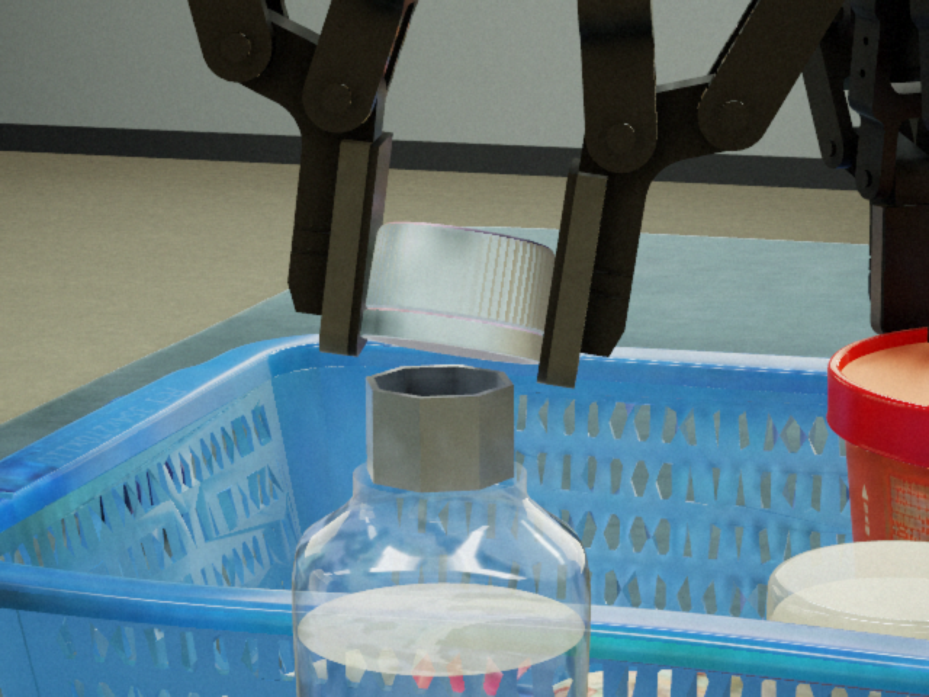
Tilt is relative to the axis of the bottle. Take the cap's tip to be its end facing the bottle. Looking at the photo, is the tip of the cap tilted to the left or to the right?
To the left.
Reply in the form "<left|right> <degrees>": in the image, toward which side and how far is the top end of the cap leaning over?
right 9
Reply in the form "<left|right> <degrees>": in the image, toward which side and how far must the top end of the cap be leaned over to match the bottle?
left 9
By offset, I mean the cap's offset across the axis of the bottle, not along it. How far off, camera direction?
5.8 mm too close to the camera.
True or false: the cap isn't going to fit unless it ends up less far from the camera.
False
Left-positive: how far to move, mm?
2.1 mm
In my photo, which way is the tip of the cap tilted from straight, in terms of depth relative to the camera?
Toward the camera
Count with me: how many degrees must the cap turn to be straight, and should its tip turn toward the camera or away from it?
16 degrees, away from the camera.
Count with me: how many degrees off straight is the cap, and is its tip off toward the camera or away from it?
16 degrees, toward the camera.
